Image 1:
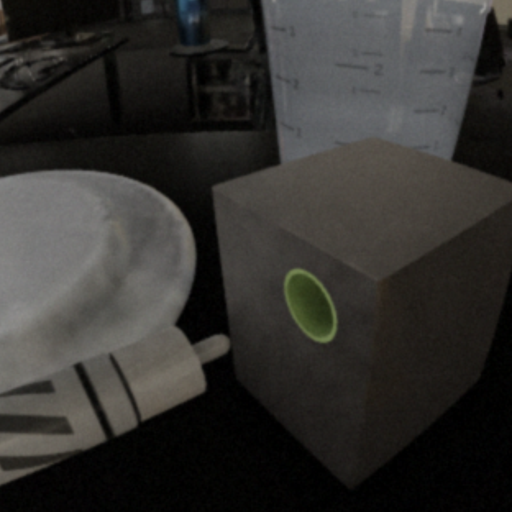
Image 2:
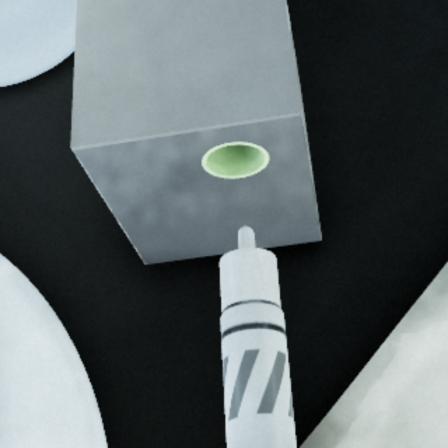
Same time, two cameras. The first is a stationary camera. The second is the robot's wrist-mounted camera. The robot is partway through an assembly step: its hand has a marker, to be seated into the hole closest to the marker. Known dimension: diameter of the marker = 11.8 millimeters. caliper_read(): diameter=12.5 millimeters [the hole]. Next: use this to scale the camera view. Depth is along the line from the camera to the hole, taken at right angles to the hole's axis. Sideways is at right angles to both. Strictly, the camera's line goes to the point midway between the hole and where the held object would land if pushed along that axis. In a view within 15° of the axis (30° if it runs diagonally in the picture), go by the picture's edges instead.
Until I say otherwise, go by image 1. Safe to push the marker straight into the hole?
Not yet. Shift the marker 1.0 mm toward the bottom of the picture and 2.7 mm away from the viewer. Then slide it straight in.
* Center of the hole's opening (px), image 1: x=309, y=306
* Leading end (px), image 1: x=228, y=340
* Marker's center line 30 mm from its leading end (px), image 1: x=47, y=420
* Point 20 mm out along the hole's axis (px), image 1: x=212, y=355
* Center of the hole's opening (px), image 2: x=235, y=160
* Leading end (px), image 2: x=245, y=227
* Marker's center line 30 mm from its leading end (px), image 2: x=256, y=376
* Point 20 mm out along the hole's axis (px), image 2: x=242, y=245
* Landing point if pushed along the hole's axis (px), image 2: x=239, y=153
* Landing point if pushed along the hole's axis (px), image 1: x=313, y=297
